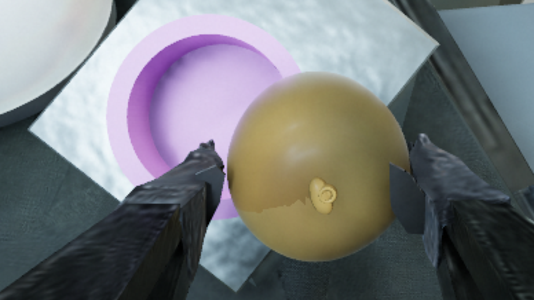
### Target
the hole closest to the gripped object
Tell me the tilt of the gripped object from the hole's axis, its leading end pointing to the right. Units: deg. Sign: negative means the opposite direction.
0
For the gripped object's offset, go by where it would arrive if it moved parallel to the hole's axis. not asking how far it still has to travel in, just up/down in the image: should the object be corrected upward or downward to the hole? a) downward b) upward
b
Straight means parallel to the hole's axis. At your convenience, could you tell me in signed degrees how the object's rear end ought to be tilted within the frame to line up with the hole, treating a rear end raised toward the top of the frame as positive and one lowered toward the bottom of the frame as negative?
+12°
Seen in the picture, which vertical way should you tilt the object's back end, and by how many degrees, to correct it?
Up, 12°
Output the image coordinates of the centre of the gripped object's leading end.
[319, 155]
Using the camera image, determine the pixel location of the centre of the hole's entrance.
[212, 116]
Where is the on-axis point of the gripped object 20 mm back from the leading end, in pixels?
[321, 178]
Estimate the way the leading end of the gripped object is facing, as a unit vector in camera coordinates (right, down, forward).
[-0.07, -0.19, 0.98]
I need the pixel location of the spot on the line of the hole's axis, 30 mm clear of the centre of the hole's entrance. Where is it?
[186, 115]
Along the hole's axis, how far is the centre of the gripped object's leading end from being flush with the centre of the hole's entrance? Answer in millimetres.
Can't tell exactly from nearly end-on: roughly 8 to 24 mm. A look from the side would settle it.
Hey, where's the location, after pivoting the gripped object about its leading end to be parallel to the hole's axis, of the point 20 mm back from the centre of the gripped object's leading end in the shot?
[320, 161]
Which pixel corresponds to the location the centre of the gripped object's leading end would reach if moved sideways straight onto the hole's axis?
[201, 116]
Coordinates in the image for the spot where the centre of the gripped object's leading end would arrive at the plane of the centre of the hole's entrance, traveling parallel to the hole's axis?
[318, 152]
